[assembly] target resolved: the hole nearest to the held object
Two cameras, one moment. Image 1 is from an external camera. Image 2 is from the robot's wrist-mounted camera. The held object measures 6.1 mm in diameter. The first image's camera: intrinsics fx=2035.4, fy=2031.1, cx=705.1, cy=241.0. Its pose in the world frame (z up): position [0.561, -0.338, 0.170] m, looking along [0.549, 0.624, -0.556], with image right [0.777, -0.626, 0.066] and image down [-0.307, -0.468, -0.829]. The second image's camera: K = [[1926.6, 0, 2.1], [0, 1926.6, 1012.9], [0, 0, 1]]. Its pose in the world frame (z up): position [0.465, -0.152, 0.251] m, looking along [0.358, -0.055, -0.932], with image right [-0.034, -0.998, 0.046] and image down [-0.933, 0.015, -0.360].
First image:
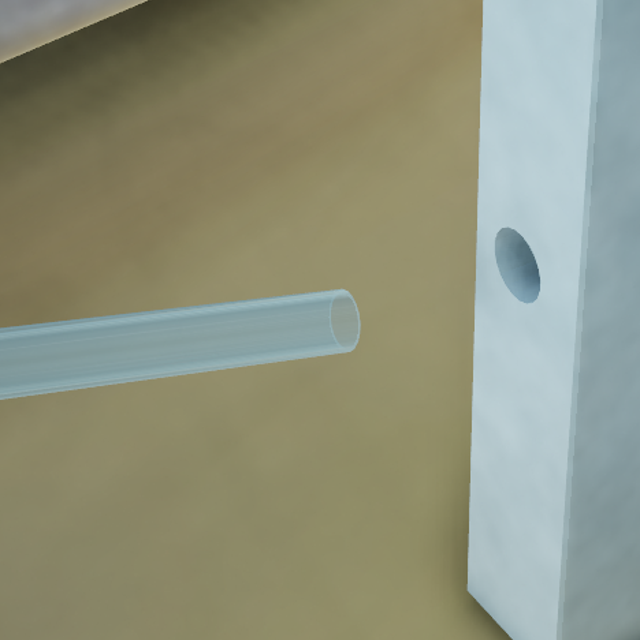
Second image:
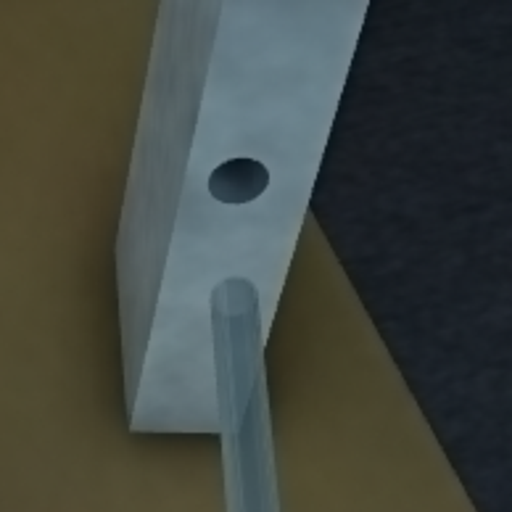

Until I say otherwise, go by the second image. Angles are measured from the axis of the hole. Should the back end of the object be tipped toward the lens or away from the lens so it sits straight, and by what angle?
Away from the lens, 13°
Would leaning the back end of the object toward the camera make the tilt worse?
Yes
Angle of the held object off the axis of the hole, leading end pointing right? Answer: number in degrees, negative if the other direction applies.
0
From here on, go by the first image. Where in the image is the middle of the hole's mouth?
(517, 265)
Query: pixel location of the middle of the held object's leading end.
(344, 320)
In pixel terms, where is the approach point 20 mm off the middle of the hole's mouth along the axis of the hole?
(343, 331)
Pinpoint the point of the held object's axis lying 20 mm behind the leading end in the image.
(148, 345)
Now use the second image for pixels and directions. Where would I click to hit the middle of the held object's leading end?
(233, 296)
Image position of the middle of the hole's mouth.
(238, 181)
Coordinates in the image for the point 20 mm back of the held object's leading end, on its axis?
(242, 396)
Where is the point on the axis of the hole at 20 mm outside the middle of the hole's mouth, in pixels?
(250, 301)
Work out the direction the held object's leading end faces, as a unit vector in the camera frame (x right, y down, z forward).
[0.01, -0.83, 0.56]
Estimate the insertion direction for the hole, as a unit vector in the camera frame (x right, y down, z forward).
[-0.03, -0.93, 0.36]
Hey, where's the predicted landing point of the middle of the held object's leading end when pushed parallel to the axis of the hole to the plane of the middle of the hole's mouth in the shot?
(223, 184)
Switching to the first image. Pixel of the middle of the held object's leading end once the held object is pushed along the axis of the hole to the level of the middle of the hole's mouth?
(505, 260)
